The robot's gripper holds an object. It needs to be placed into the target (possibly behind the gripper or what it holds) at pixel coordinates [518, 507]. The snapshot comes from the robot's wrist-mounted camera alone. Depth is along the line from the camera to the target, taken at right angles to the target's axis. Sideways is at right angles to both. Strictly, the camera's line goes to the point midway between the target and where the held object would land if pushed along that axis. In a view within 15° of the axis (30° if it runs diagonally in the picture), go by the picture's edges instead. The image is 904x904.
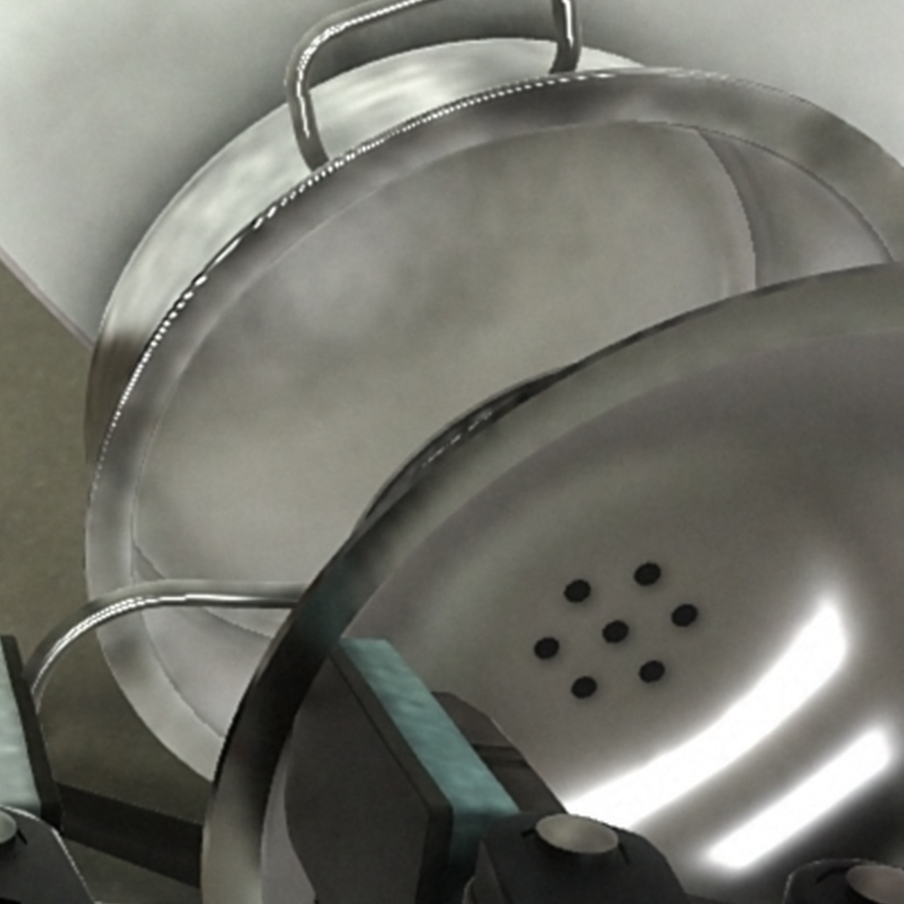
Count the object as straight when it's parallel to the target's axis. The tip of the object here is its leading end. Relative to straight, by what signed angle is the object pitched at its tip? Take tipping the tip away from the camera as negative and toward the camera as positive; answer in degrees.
-3.7°

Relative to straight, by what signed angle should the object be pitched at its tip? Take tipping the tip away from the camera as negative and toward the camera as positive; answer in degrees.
+3.7°

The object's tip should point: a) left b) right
b

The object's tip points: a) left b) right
a

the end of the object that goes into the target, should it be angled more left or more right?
right

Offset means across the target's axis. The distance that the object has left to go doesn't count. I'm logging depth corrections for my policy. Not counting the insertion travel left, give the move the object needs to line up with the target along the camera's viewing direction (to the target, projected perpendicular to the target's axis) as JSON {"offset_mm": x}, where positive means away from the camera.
{"offset_mm": -2}

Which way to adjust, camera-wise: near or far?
Near.
